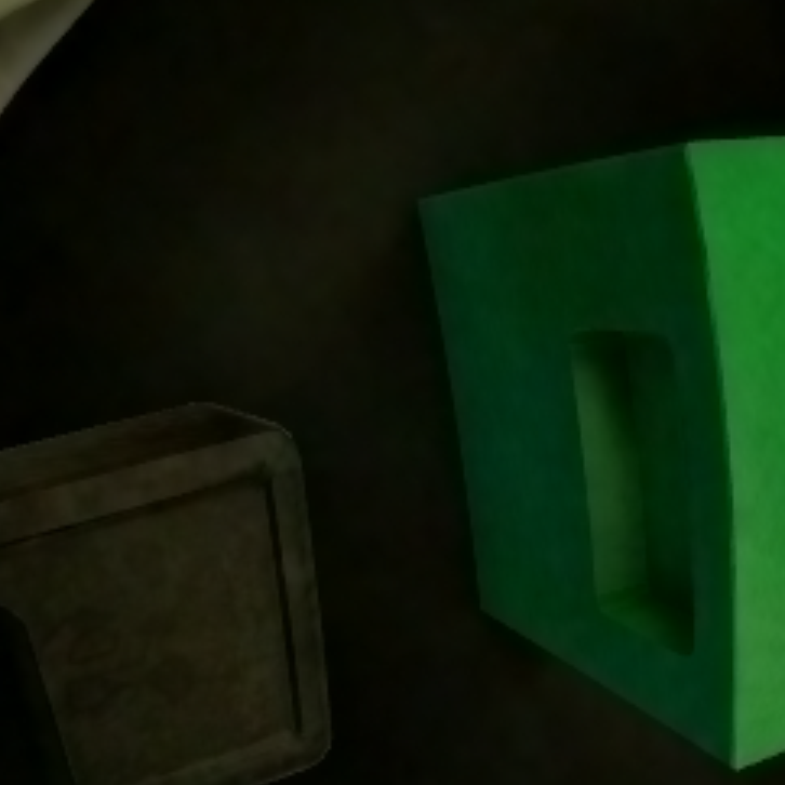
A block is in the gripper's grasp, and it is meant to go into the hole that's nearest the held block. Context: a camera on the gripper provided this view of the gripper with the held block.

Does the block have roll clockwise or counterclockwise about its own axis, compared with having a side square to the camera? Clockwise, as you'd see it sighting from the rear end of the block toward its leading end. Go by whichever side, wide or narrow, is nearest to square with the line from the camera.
clockwise

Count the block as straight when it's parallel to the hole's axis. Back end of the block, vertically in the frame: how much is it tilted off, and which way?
2.3°, down

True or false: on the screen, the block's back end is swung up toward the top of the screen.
False

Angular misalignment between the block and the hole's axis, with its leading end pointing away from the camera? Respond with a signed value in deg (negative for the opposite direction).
8.9

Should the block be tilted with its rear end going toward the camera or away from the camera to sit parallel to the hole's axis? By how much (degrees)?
away, 8.9 deg

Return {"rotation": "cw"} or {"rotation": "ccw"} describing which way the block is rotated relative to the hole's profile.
{"rotation": "cw"}

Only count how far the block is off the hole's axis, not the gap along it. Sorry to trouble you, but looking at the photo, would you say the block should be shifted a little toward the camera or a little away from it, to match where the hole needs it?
away

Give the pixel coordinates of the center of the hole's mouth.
[633, 487]

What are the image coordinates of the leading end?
[283, 572]

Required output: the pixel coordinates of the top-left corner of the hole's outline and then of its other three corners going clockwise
[566, 326], [671, 333], [694, 662], [596, 611]

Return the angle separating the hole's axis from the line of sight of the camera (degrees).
57.6 deg

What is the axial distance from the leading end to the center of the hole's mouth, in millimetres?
66.4 mm

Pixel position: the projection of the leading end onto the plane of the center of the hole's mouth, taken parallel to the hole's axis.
[650, 482]
